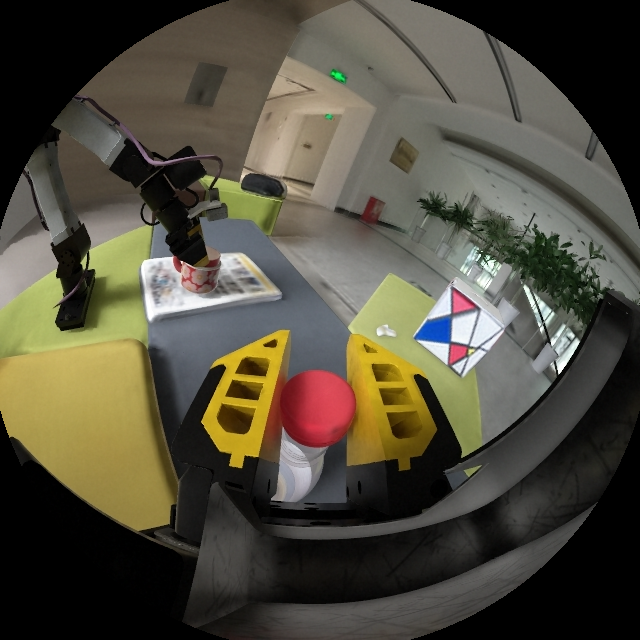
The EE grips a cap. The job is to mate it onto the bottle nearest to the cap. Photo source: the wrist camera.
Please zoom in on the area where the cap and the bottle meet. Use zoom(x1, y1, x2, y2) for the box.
zoom(260, 370, 380, 490)
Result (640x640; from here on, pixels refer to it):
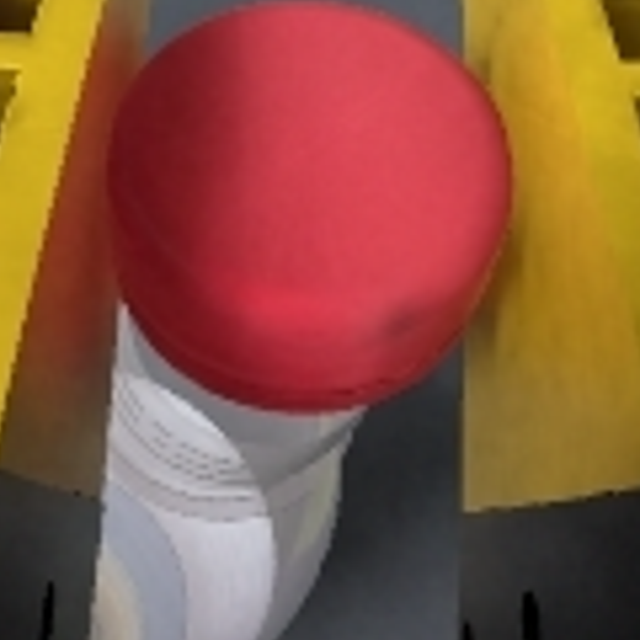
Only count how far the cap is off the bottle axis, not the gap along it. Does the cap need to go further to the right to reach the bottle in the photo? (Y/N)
Y
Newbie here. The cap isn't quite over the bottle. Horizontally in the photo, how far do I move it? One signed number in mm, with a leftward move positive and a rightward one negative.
-2.7 mm
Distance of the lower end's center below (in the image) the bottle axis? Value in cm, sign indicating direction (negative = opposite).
0.22
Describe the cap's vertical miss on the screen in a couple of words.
Too far down
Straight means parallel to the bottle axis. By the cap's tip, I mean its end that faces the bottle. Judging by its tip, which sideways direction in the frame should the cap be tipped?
Left
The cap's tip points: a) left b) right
b
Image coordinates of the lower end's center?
(299, 249)
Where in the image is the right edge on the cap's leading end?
(480, 253)
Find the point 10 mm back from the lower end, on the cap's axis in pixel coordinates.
(307, 188)
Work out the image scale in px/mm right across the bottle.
9.7
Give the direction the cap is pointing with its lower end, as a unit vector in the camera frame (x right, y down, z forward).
[-0.08, 0.80, 0.59]
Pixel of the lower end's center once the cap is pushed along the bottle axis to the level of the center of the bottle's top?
(224, 348)
